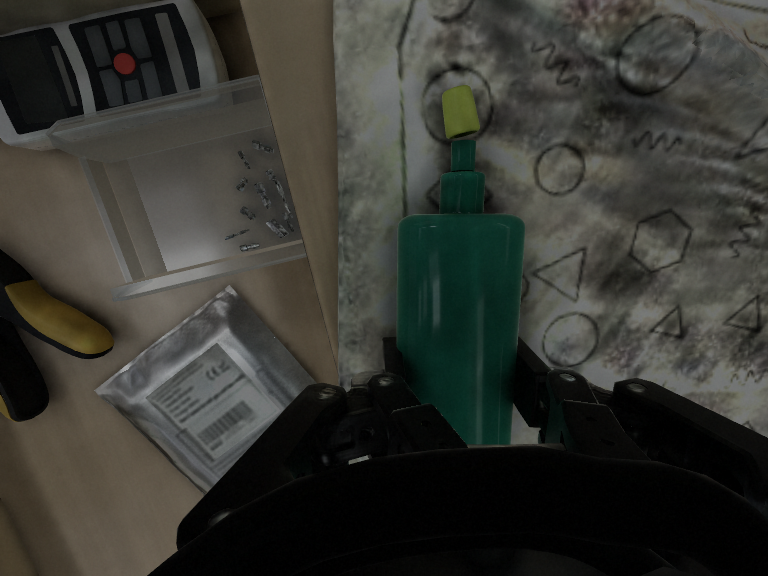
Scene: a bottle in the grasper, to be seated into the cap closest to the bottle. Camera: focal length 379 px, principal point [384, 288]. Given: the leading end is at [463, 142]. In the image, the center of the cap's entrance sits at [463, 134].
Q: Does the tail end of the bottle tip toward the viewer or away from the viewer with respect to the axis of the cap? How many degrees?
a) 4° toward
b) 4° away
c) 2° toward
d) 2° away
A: a
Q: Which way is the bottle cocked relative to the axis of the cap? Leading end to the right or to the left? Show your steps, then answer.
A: Leading end at [463, 142]
50 mm back along its center line: [458, 279]
If it were straight, that would be at [485, 276]
The difference has a component of 26.8 px to the left
At about 2.67 px/mm, that's 26.8 / 2.67 = 10.0 mm
Its tail end leans asin(10.0 / 50) = 12° that way, so its leading end points to the right
Answer: Right
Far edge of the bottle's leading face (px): [463, 144]
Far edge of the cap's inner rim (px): [463, 136]
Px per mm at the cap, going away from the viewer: 0.4
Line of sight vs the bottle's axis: 80°
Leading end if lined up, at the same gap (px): [464, 141]
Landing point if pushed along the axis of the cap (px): [462, 135]
